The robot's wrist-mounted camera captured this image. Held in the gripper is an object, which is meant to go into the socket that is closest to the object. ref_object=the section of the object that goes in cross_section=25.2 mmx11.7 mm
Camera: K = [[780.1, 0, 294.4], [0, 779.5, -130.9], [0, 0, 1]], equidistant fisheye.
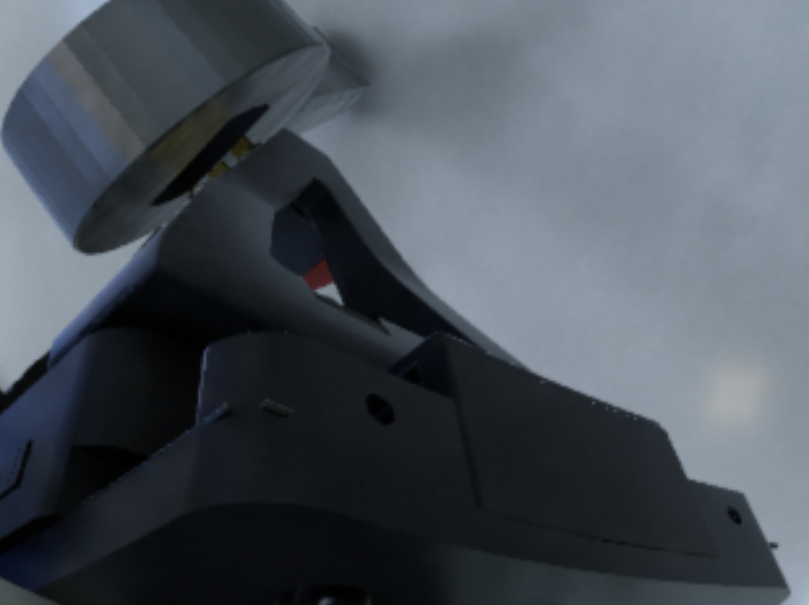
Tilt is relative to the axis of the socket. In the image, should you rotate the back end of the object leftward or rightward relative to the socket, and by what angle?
Leftward, 3.5°
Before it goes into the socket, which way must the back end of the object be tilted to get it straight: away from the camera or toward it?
The back end must be tilted 5.1° toward the camera.
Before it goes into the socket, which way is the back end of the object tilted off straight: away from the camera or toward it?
The back end is tilted 5.1° away from the camera.
